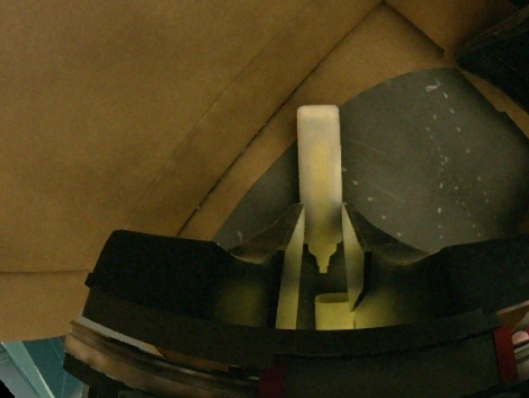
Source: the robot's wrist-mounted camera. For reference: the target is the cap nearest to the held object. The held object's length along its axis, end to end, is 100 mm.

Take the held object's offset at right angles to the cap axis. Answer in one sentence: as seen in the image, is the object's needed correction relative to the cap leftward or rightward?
Its needed correction is rightward.
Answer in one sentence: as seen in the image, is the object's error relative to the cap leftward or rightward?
Its error is leftward.
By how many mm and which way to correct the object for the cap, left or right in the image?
7 mm right
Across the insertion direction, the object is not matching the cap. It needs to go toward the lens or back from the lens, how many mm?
Toward the lens, 6 mm.
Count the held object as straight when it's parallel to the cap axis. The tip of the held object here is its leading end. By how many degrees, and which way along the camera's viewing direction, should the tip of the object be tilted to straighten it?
11° toward the camera
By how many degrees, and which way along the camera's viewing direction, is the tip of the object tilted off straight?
11° away from the camera
